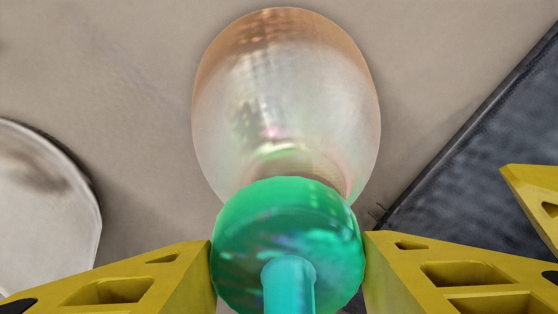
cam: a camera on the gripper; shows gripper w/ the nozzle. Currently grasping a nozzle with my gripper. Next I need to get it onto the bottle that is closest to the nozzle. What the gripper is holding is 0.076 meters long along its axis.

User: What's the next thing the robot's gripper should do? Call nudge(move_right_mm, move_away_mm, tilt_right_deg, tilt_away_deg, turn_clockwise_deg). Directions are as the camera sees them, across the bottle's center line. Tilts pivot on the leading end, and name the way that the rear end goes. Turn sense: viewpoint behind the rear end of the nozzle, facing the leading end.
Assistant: nudge(2.9, 2.8, 0, 1, 0)
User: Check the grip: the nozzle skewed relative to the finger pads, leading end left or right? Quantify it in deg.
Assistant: left, 1.1°
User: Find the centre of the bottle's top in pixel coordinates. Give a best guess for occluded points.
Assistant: (295, 213)
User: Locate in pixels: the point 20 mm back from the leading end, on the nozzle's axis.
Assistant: (290, 303)
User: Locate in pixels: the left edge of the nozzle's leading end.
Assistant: (213, 243)
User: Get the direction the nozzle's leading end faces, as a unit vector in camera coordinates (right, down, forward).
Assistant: [-0.03, -0.46, 0.89]
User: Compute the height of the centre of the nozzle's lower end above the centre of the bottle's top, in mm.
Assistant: 12.4 mm
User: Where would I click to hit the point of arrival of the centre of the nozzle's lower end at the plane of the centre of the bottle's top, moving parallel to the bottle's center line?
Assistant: (283, 205)
